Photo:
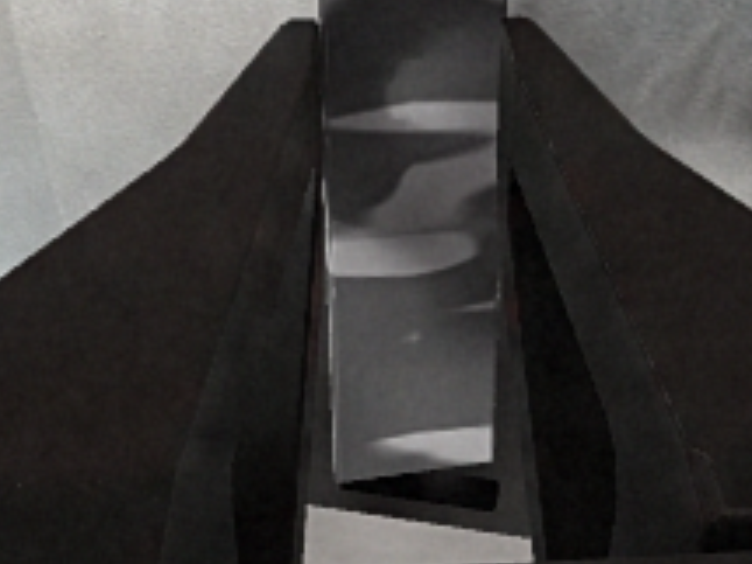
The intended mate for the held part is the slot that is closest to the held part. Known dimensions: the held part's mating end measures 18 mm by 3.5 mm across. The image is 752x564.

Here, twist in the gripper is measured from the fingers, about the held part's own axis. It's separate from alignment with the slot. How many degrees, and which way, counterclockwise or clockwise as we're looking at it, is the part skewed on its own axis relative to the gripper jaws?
7 degrees counterclockwise
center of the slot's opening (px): [417, 484]
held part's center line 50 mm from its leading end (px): [413, 88]
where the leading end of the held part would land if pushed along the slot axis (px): [413, 471]
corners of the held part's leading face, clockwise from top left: [333, 463], [488, 442], [494, 464], [336, 486]
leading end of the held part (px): [414, 463]
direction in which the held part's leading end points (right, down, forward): [-0.05, 0.85, 0.53]

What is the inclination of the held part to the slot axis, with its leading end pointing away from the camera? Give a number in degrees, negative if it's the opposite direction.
-10

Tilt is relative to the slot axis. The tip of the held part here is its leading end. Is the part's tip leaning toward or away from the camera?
It's leaning toward the camera.
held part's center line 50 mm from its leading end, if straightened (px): [422, 148]
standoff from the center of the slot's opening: 1.5 mm

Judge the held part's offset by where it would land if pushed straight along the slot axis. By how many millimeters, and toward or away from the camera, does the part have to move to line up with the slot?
1.7 mm toward the camera.

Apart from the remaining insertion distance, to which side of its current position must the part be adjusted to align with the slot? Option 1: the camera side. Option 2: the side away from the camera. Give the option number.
1

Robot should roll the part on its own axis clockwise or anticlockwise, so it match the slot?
clockwise

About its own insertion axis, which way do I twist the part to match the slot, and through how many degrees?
Clockwise, through 19 degrees.
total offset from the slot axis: 1.7 mm
